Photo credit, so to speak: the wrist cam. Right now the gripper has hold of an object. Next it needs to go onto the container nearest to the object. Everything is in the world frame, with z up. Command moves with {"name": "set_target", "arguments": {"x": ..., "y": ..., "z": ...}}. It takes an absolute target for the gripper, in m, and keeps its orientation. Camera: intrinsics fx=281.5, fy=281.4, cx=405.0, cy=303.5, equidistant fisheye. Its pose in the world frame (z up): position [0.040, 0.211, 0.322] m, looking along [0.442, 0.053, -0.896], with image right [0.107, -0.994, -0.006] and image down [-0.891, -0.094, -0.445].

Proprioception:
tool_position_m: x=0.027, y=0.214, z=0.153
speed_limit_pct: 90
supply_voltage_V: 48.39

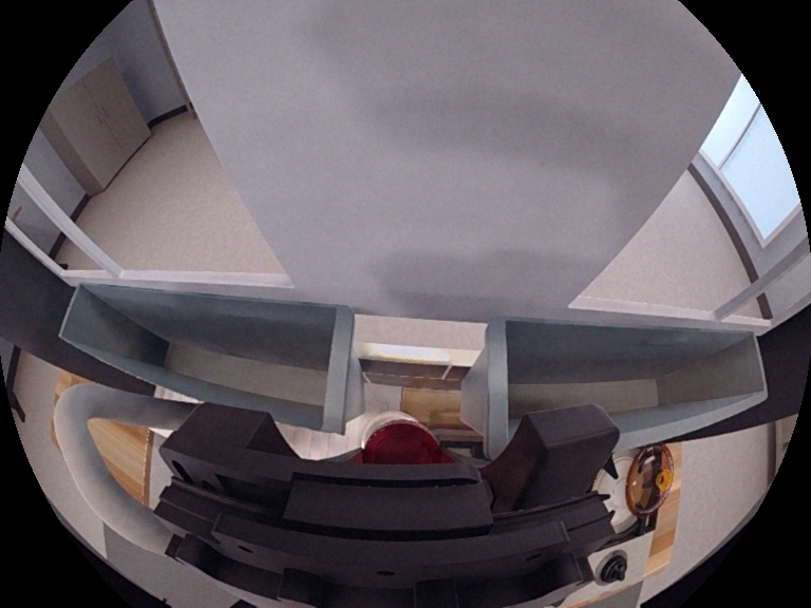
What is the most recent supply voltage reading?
48.39 V
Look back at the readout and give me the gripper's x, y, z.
x=0.027, y=0.214, z=0.153
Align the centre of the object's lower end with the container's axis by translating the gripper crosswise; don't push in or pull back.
{"name": "set_target", "arguments": {"x": 0.033, "y": 0.221, "z": 0.153}}
